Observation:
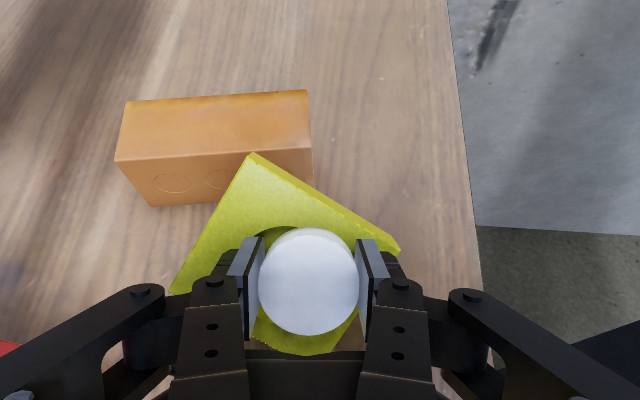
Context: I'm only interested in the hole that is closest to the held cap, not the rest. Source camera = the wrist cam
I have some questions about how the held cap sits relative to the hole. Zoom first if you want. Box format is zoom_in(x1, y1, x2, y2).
zoom_in(130, 100, 420, 390)
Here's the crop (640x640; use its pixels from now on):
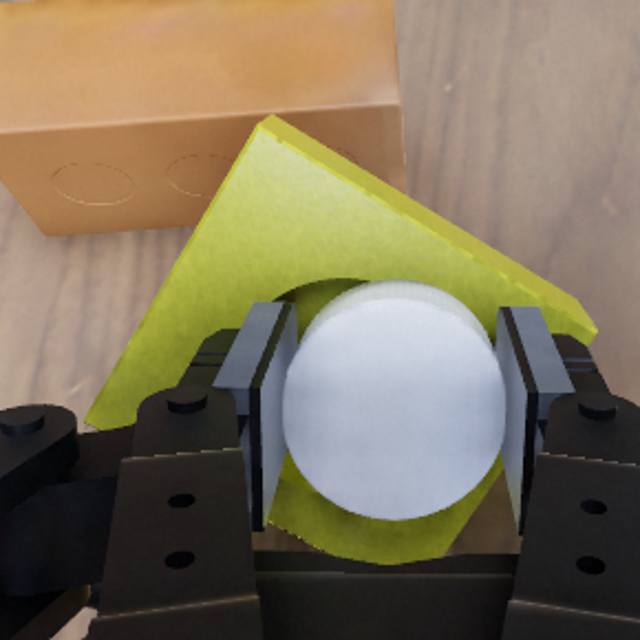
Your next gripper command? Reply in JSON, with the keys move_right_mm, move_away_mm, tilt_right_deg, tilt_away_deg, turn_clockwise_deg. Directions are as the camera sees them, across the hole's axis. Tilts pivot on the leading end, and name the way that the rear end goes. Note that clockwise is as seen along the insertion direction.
{"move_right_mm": -9.2, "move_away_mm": 4.2, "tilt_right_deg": 1, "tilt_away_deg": 6, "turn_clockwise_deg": 0}
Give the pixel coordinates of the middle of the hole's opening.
(344, 389)
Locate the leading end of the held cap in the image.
(395, 379)
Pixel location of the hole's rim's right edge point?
(459, 395)
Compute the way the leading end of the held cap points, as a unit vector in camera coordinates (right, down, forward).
[-0.02, -0.11, 0.99]
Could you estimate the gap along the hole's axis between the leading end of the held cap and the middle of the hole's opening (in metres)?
0.0040 m
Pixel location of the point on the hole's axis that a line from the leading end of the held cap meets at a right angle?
(342, 398)
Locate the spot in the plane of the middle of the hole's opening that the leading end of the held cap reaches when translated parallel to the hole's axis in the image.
(395, 371)
